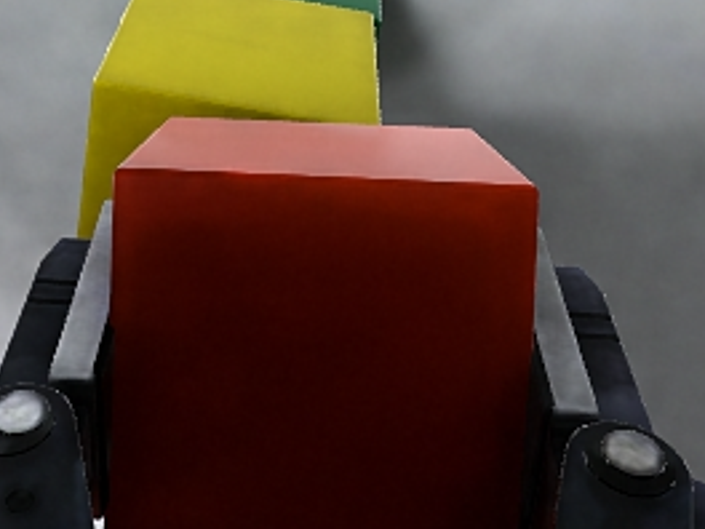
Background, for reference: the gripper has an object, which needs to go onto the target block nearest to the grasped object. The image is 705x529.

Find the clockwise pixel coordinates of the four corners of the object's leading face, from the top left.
(167, 115), (474, 128), (461, 432), (158, 414)
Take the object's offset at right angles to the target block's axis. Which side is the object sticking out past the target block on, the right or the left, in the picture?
right
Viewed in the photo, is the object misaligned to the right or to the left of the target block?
Right
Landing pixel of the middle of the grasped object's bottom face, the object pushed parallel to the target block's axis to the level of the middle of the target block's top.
(316, 220)
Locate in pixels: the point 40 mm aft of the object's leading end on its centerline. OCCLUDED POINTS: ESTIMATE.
(316, 360)
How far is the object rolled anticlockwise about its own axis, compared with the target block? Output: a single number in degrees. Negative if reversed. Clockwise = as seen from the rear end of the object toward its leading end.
8
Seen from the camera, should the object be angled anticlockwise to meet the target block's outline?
No
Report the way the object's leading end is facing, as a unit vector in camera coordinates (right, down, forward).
[0.06, -0.03, 1.00]
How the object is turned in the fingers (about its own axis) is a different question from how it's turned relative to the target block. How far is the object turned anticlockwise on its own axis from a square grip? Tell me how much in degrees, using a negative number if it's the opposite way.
1
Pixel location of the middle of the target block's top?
(216, 226)
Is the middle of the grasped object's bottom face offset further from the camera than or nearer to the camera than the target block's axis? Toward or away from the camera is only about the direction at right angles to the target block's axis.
Nearer
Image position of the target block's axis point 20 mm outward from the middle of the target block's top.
(203, 300)
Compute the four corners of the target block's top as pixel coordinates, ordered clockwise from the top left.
(91, 79), (384, 131), (329, 357), (67, 311)
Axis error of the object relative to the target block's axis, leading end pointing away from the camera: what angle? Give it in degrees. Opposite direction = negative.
23
